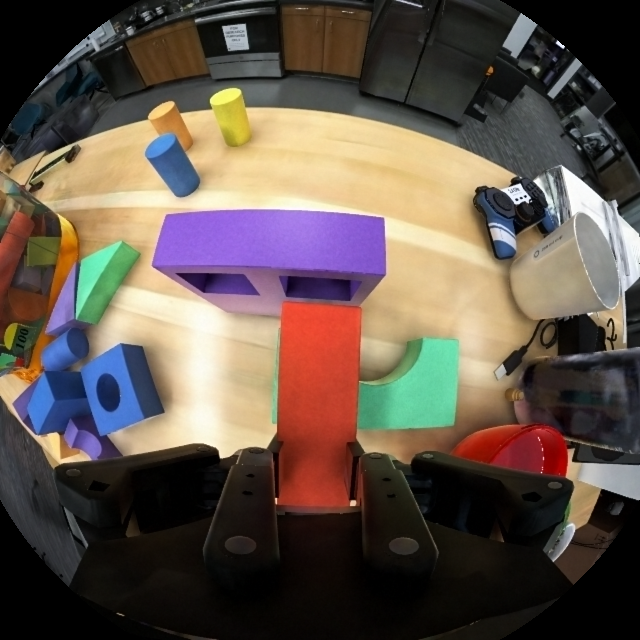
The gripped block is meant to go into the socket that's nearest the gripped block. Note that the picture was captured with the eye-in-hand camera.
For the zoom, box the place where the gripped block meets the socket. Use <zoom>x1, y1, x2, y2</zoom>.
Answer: <zoom>160, 100, 540, 480</zoom>
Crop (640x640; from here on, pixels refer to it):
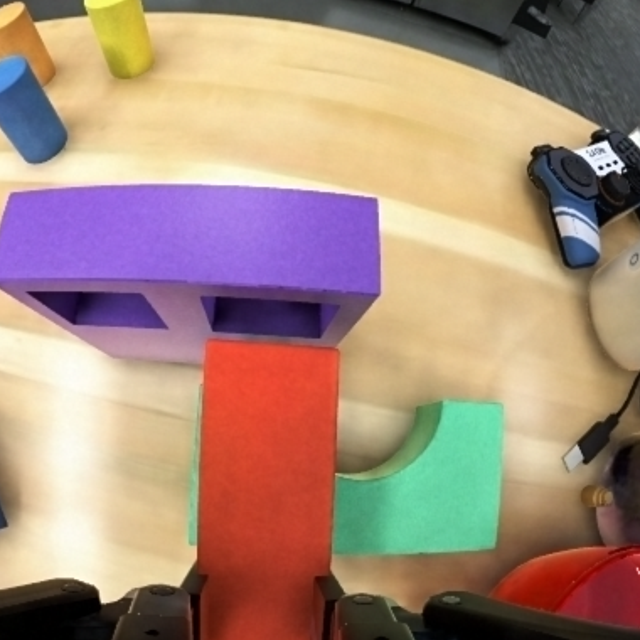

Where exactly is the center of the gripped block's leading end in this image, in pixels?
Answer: (265, 353)

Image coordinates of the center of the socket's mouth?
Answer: (267, 319)

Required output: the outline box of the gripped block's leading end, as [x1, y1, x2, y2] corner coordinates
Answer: [204, 336, 340, 366]

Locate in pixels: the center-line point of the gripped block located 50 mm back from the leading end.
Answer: (257, 516)

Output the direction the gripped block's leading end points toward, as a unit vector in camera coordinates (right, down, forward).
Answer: [0.05, -0.99, 0.14]

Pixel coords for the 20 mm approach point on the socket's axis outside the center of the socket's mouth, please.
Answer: (263, 381)

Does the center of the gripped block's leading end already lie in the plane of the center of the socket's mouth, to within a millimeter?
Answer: No

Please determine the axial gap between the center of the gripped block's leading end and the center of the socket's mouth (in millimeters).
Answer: 11.8 mm

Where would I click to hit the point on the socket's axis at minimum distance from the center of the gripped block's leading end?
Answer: (265, 355)

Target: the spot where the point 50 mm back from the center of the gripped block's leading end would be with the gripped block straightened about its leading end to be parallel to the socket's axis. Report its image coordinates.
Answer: (255, 516)

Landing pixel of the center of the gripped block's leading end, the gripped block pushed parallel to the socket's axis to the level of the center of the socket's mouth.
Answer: (267, 317)

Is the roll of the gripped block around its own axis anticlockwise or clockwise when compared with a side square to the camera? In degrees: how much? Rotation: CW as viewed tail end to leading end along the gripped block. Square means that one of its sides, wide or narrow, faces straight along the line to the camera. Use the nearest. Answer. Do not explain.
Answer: Clockwise, 7°

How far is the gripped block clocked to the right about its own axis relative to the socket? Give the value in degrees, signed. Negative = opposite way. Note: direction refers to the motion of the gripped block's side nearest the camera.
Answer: +6

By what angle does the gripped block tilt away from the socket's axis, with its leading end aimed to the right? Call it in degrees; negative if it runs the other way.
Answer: -1

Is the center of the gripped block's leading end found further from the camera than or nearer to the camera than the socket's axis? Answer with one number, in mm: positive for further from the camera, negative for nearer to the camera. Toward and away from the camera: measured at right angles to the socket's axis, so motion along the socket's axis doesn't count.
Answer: -3.1

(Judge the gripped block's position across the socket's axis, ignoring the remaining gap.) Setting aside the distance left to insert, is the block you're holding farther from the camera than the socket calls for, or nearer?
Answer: Nearer

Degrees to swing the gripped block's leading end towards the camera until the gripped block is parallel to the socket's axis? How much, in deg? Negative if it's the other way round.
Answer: -1

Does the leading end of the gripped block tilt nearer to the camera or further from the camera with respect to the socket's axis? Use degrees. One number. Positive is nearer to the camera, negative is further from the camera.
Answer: +1

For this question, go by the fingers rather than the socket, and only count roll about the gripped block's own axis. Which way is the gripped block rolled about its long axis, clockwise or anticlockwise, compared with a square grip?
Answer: Clockwise
